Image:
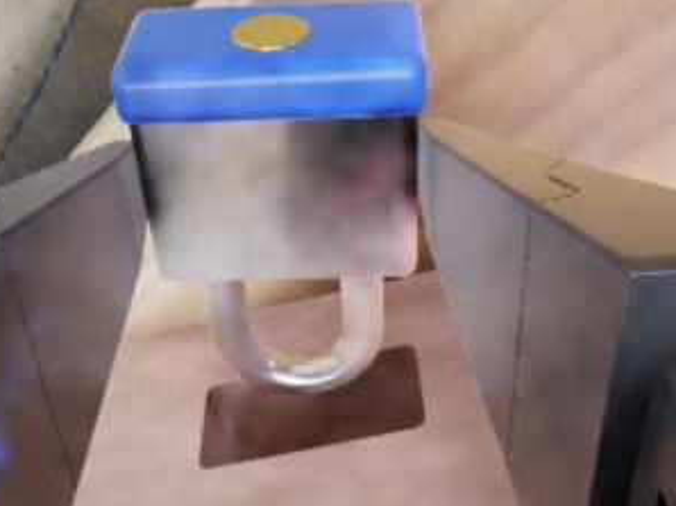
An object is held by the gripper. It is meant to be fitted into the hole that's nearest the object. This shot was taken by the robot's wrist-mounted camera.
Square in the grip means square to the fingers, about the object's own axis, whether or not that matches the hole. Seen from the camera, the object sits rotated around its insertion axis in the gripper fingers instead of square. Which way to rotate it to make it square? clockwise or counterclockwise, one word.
counterclockwise
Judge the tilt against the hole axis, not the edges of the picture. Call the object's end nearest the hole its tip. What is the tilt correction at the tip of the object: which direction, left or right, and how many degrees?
Right, 11.6°
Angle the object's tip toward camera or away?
toward
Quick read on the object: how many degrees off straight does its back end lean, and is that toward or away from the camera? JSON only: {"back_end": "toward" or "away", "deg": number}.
{"back_end": "toward", "deg": 5.6}
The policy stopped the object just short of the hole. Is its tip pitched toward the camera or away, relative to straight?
Its tip is pitched away from the camera.
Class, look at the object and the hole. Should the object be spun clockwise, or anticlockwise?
anticlockwise
